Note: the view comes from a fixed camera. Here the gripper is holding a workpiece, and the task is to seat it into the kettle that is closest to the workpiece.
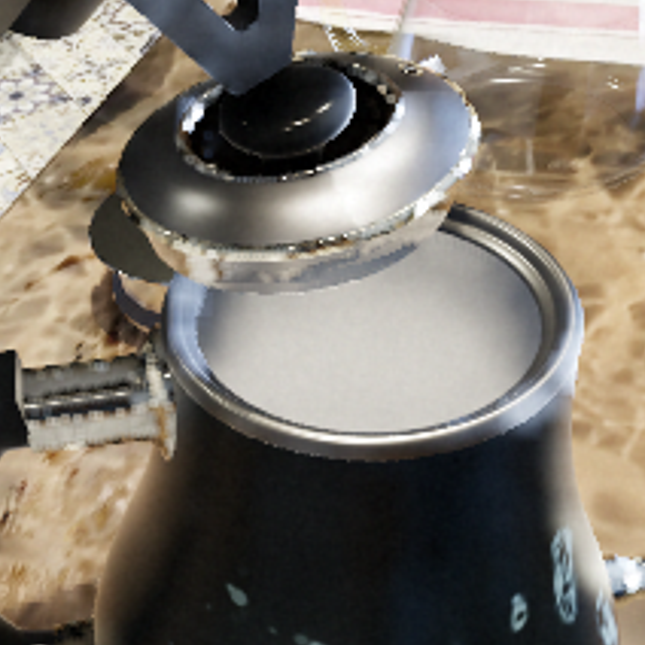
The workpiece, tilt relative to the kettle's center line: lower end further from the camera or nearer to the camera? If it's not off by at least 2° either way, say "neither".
neither
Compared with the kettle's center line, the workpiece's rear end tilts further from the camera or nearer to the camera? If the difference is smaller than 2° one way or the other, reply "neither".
neither
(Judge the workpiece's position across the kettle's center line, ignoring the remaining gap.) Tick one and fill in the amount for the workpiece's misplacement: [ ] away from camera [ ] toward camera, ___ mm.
Away from camera, 21.2 mm
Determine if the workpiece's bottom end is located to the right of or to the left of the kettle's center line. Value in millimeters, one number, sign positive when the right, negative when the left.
-15.8
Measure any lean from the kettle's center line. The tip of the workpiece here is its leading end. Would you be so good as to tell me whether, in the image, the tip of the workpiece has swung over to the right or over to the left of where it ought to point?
It has swung 6° over to the right.
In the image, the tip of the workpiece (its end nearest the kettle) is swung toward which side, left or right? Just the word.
right
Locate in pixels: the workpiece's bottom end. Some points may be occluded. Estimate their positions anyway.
x=296, y=200
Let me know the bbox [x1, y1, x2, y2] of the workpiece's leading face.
[147, 117, 454, 297]
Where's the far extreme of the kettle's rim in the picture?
x=363, y=195
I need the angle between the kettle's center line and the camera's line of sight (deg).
52°
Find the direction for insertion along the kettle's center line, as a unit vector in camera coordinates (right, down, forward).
[0.14, 0.70, 0.70]
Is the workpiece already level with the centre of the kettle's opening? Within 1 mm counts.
no
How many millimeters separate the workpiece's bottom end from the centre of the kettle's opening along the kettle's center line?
12.9 mm
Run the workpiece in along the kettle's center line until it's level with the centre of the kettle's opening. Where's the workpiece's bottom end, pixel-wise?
x=295, y=246
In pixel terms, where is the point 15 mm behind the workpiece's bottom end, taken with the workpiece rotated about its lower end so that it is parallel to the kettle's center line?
x=296, y=142
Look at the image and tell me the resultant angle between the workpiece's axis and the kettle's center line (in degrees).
6°
